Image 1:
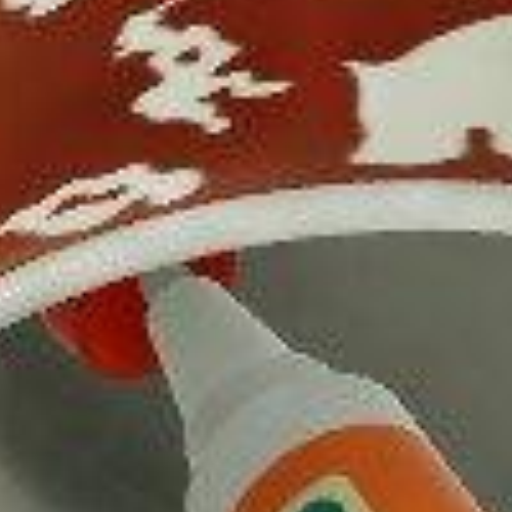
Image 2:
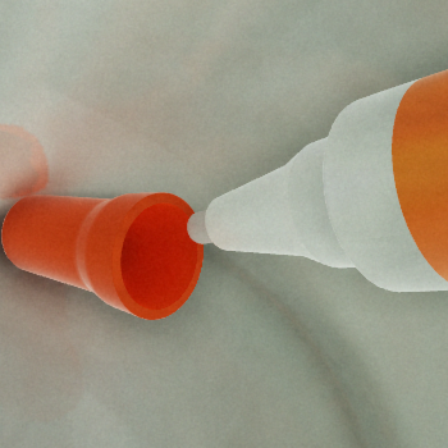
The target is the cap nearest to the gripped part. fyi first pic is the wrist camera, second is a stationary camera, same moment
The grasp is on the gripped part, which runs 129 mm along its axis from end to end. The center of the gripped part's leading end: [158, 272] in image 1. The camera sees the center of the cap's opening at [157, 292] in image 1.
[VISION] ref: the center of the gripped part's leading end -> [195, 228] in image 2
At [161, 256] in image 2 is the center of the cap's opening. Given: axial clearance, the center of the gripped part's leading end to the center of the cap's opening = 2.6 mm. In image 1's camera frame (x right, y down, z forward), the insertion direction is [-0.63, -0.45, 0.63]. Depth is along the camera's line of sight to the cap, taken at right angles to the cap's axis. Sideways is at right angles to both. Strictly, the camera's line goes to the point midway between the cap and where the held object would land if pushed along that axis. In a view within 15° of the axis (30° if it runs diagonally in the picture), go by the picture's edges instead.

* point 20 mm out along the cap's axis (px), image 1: [328, 424]
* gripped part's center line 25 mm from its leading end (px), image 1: [300, 475]
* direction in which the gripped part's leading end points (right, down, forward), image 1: [-0.42, -0.53, 0.74]
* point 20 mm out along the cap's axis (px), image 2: [312, 285]
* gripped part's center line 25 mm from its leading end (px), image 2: [390, 192]
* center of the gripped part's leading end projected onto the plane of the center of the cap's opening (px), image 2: [179, 226]
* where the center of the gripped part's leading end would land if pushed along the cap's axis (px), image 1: [137, 256]

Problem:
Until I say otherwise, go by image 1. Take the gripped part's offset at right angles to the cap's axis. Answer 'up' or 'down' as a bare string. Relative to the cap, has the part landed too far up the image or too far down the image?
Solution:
up

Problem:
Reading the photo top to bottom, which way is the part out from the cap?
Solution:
Toward the top

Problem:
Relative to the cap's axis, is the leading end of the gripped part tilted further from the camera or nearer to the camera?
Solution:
further

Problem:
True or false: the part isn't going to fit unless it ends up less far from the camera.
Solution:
False
